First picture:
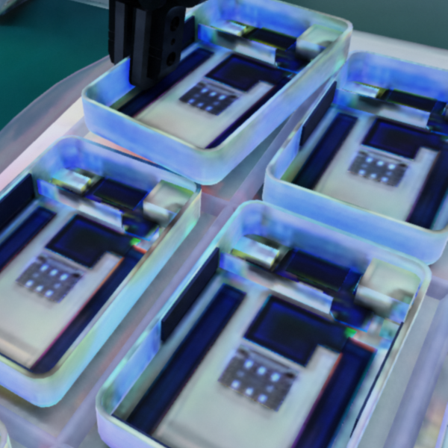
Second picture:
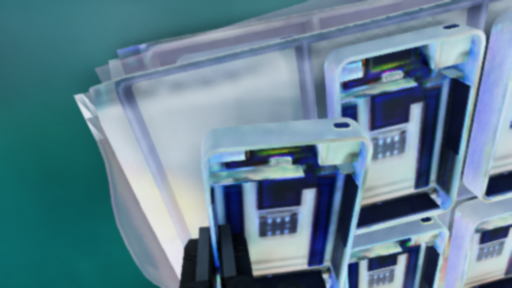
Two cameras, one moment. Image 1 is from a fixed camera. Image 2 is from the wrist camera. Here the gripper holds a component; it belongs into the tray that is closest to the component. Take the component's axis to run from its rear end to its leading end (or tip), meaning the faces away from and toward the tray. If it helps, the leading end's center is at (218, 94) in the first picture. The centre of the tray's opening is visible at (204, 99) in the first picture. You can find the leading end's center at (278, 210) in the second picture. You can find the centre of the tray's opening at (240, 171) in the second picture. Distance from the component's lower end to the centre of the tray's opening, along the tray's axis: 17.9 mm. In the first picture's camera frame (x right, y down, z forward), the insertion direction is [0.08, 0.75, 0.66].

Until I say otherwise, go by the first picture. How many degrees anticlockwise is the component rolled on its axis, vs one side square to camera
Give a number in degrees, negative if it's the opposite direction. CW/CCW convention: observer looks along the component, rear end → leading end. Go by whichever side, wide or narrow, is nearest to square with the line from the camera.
-34

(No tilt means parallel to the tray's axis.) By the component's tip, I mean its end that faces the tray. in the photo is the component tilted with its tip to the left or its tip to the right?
right

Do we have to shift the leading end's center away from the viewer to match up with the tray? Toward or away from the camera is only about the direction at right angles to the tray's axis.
Yes

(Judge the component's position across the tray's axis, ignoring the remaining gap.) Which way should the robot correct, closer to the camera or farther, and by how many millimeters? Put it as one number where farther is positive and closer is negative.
+21.3 mm
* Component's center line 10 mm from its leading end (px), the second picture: (281, 225)

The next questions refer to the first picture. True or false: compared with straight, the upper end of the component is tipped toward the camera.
True

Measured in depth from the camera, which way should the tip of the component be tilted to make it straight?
Toward the camera
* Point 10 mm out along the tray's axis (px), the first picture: (205, 81)
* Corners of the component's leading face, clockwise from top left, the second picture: (202, 126), (355, 114), (329, 267), (220, 281)
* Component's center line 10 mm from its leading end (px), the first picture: (219, 75)
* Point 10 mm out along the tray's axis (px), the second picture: (242, 182)

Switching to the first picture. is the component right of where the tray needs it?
yes

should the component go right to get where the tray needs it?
no
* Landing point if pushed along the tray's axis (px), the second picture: (271, 189)
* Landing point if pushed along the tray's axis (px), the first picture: (216, 127)
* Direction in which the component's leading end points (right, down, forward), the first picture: [0.13, 0.73, 0.67]

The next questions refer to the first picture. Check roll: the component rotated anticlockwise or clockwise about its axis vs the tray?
Clockwise

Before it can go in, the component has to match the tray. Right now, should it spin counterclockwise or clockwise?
counterclockwise
